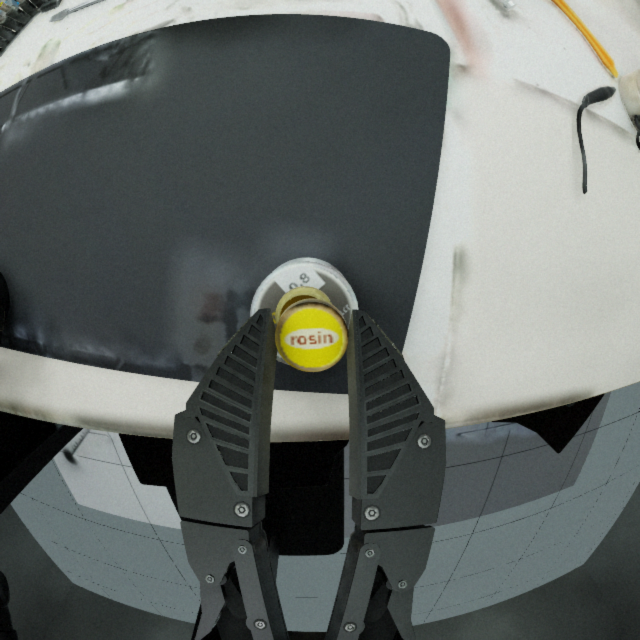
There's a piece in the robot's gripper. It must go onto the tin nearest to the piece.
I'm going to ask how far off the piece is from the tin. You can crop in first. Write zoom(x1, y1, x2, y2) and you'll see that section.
zoom(240, 270, 360, 390)
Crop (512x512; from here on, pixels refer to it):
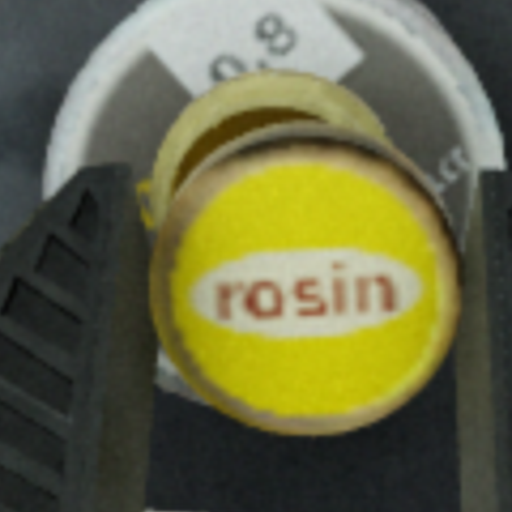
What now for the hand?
Move the piece 4 mm left and 1 mm up in the image. Then push it straight on.
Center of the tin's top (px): (274, 213)
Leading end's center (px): (307, 269)
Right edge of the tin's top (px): (393, 212)
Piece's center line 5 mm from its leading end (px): (306, 285)
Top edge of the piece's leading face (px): (306, 120)
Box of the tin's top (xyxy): [156, 96, 392, 324]
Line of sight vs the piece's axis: 18 deg
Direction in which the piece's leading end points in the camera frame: [0.00, -0.26, 0.96]
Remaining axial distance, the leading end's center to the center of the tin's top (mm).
Unclear when looking along the axis: about 6 to 22 mm. A look from the side would settle it.
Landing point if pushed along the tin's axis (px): (309, 218)
